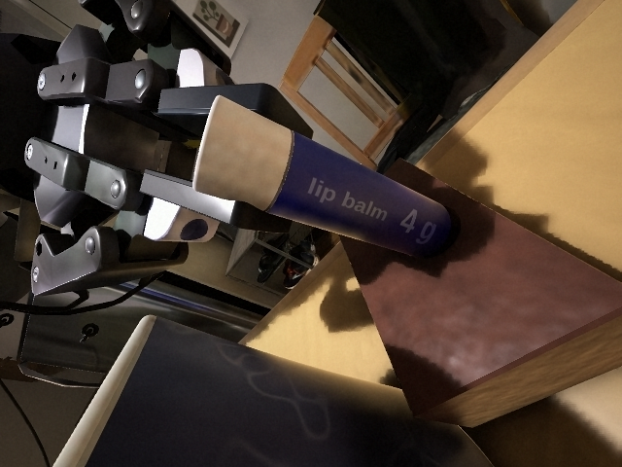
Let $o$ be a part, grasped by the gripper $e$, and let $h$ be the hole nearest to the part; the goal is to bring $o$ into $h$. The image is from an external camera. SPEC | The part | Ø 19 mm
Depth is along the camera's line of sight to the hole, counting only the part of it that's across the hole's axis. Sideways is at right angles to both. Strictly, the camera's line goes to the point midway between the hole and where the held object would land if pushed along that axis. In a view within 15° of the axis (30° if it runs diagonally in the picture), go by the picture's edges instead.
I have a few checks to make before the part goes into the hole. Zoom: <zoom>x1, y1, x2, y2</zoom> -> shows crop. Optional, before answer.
<zoom>190, 0, 530, 340</zoom>
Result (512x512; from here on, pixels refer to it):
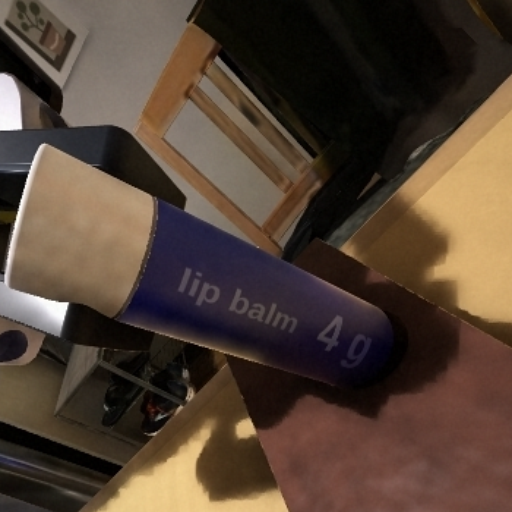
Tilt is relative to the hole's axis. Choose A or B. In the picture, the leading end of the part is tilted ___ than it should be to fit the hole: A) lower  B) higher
B
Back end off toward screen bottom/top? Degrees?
Toward screen bottom, 11.8°
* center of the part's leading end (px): (350, 345)
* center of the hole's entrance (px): (358, 349)
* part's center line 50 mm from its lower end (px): (142, 264)
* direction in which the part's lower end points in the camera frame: [0.86, 0.24, 0.44]
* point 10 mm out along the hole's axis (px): (332, 327)
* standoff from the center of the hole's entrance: 2.9 mm
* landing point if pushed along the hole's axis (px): (357, 351)
